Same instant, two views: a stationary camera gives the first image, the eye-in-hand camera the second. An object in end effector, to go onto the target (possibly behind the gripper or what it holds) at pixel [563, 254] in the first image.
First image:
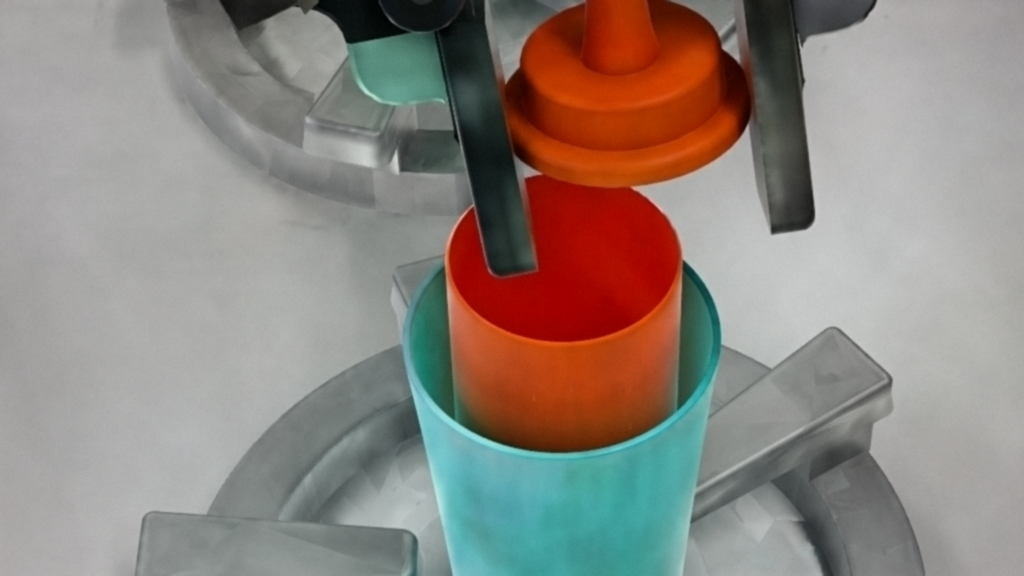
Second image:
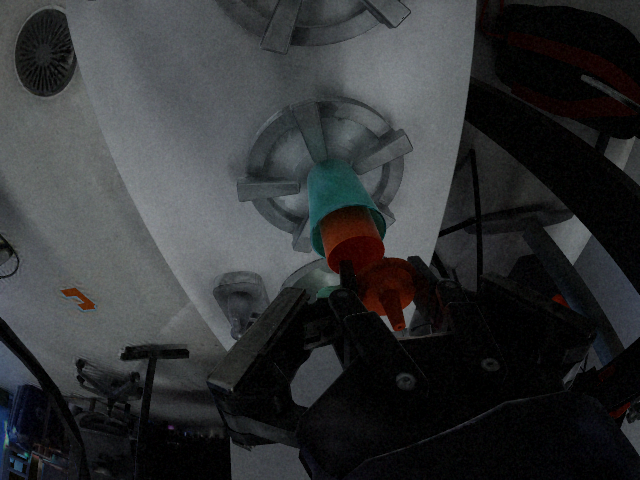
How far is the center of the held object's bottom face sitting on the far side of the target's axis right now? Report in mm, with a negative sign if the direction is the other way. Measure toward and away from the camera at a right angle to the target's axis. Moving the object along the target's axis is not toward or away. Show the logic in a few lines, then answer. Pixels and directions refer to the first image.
The first image: leading end at [625, 112], target at [563, 254]
The second image: leading end at [384, 283], target at [356, 257]
Let g be the gap along the axis, d the offset away from the first image's camera, and s the offset to the right in the first image
s ≈ 9.3 mm
In the first image it looks 19.7 mm out along the axis: 0.68 g + 0.73 d - 0.01 s = 19.7
In the second image it looks 17.8 mm out along the axis: 0.76 g - 0.62 d + 0.22 s = 17.8
Solving: g = 24.3 mm, d = 4.4 mm
So: +4.4

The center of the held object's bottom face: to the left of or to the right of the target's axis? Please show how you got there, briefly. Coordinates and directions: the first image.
Leading end at [625, 112], target at [563, 254]
Gap along the axis ≈ 24.5 mm
Pushed straight on, it lands at [626, 231]
Its miss has a component of 62.9 px to the right
Scale that way ≈ 6.74 px/mm
Offset = 62.9 / 6.74 = 9.3 mm
So: right

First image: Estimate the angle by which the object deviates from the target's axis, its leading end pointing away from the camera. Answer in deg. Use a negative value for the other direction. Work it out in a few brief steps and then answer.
If it were straight, the object would be seen about 46° from end-on
It's seen about 55° from end-on
Its rear end leans 55 - 46 = 9° further from the camera, so its leading end points nearer to the camera
So: -9
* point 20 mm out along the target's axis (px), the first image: [560, 158]
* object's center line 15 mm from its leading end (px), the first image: [618, 23]
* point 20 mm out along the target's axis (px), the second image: [364, 283]
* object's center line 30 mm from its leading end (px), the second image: [399, 327]
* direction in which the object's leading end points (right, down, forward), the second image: [-0.08, -0.57, 0.82]
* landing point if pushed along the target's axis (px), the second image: [372, 250]

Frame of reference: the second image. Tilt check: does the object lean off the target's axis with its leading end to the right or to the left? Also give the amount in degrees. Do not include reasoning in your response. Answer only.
0°
